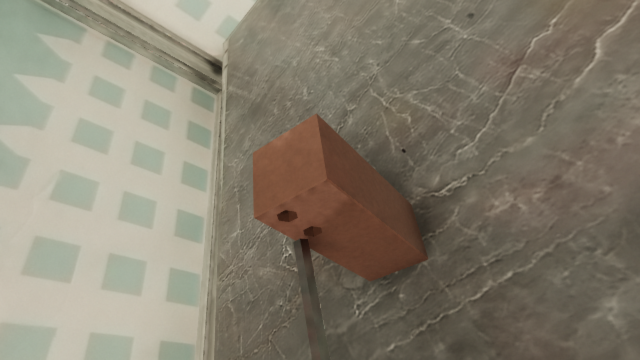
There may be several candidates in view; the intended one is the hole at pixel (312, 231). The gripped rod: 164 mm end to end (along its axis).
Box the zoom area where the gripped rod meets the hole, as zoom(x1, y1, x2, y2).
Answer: zoom(240, 210, 360, 330)
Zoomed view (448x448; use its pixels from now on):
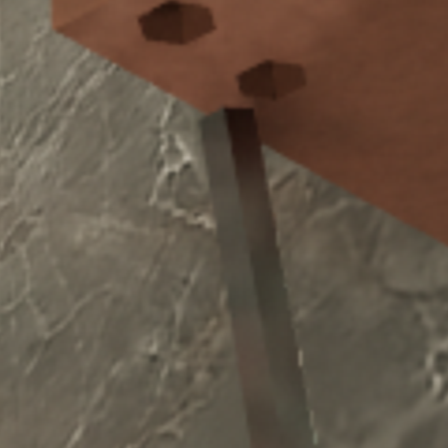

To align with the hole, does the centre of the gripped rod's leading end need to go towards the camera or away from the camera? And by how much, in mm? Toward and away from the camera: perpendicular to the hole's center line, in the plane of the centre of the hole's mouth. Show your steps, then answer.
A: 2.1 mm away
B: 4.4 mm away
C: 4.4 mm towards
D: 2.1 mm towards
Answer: Leading end at (228, 122), hole at (271, 80)
Gap along the axis ≈ 2.2 mm
Pushed straight in, it lands at (225, 98)
Its miss has a component of 12.7 px away from the camera
Scale that way ≈ 6.12 px/mm
Offset = 12.7 / 6.12 = 2.1 mm
Answer: D

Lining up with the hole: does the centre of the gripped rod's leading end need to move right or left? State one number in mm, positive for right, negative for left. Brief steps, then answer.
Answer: Leading end at (228, 122), hole at (271, 80)
Gap along the axis ≈ 2.2 mm
Pushed straight in, it lands at (225, 98)
Its miss has a component of 47.4 px left
Scale that way ≈ 12.16 px/mm
Offset = 47.4 / 12.16 = 3.9 mm
Answer: +3.9

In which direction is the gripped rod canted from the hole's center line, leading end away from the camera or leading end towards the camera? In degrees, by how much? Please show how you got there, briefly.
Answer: If it were straight, the gripped rod would be seen about 61° from end-on
It's seen about 60° from end-on
Its tail end leans 61 - 60 = 1° towards the camera, so its leading end points away from the camera
Answer: Away, 1 degree
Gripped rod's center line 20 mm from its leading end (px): (269, 357)
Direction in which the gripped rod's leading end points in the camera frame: [-0.18, -0.77, 0.62]
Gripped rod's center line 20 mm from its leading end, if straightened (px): (251, 361)
